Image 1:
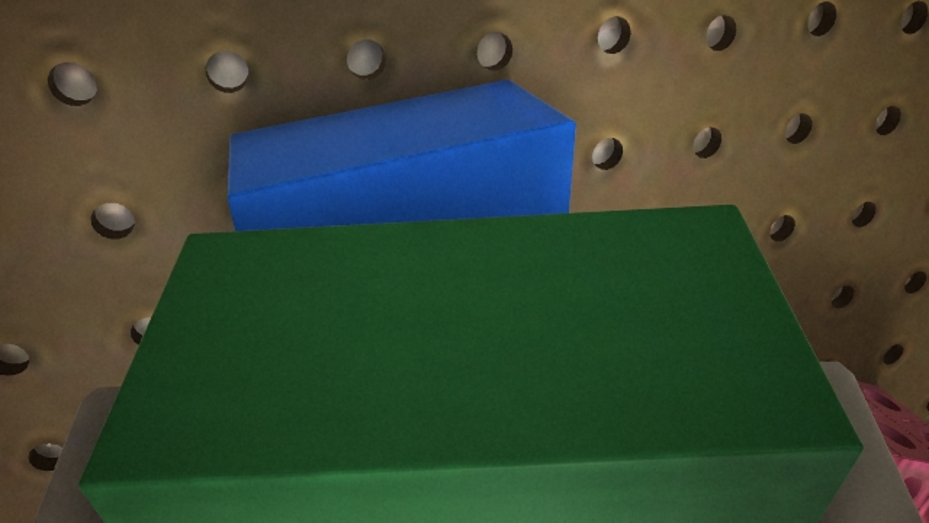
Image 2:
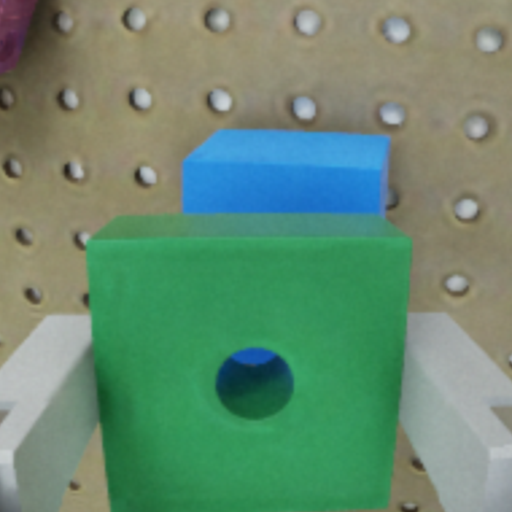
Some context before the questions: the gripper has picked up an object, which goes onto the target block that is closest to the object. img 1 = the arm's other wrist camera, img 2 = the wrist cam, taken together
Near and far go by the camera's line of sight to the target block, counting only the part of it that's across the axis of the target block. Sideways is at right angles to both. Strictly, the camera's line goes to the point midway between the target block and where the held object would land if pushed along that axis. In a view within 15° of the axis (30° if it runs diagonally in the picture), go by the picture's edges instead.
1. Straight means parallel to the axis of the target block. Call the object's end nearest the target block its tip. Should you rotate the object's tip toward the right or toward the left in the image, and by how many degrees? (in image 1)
Toward the left, 18.6°
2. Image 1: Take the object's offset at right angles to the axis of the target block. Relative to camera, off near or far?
Near
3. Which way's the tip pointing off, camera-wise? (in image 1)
Toward the camera.
